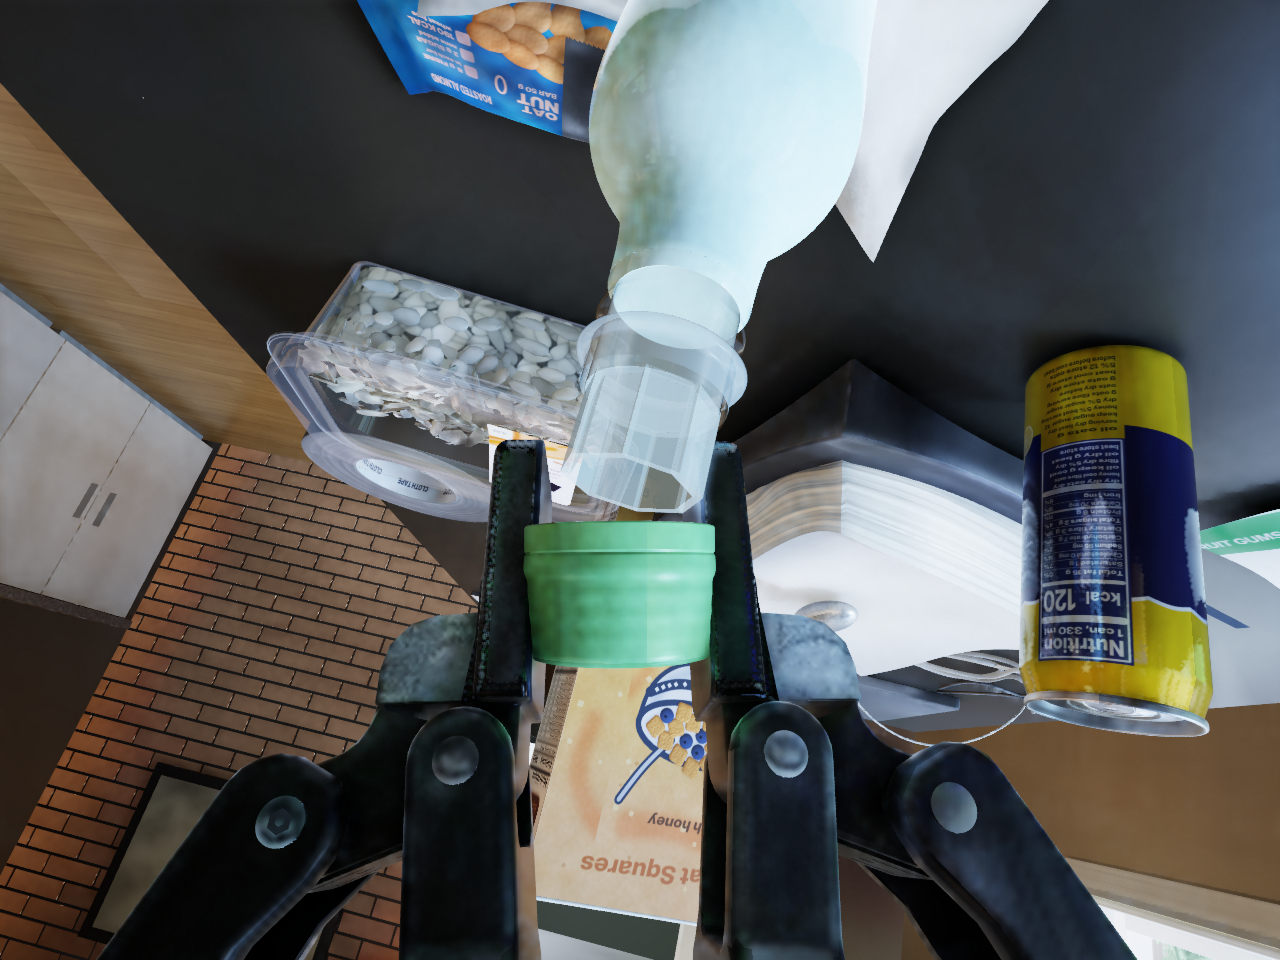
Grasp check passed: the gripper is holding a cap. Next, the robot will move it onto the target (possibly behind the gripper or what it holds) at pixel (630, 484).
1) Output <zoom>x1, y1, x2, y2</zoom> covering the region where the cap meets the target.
<zoom>460, 420, 800, 760</zoom>
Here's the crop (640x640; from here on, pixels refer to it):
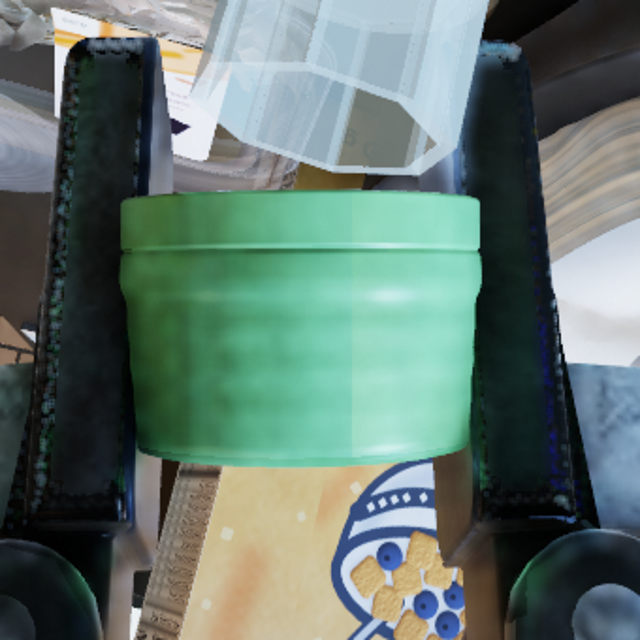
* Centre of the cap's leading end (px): (300, 201)
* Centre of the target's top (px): (320, 122)
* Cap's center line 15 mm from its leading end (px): (301, 410)
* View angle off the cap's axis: 87°
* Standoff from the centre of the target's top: 6.6 mm
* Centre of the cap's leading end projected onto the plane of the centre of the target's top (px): (322, 119)
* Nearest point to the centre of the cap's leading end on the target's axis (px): (299, 203)
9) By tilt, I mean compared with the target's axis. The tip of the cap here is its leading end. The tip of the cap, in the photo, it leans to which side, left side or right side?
left
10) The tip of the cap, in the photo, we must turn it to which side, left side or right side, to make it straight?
right
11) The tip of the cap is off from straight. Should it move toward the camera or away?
away
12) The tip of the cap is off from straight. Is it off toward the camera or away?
toward
